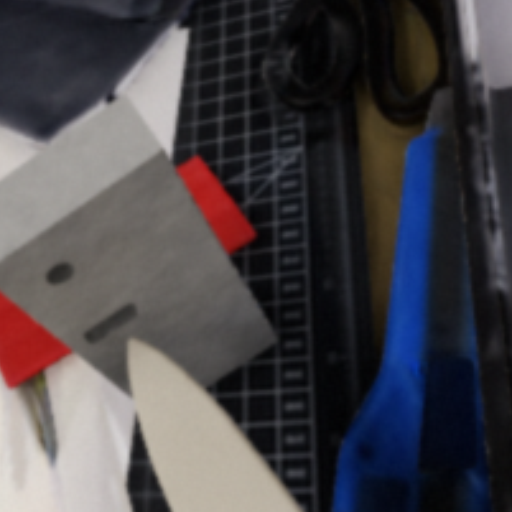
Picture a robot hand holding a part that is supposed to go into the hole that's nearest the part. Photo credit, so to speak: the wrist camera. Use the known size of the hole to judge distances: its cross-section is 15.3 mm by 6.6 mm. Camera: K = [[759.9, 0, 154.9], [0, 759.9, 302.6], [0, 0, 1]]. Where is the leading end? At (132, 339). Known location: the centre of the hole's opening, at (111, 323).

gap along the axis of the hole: 0.41 cm
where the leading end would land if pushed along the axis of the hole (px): (126, 327)
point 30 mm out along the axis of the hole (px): (162, 420)

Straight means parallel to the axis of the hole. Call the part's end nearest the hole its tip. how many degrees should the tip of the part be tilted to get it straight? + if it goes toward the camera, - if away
+5°

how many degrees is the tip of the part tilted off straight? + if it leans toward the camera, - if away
-5°

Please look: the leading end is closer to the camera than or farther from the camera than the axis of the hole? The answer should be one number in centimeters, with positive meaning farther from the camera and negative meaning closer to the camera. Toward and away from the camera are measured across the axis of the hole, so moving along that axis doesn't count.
0.46

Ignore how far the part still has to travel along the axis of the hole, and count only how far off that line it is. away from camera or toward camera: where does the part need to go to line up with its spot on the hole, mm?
toward camera, 4.6 mm

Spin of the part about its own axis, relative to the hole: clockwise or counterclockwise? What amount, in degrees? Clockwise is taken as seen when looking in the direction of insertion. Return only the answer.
counterclockwise, 2°
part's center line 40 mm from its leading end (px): (204, 465)
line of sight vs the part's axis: 53°
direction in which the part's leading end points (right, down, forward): [-0.41, -0.66, 0.63]
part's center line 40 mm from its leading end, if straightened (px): (204, 472)
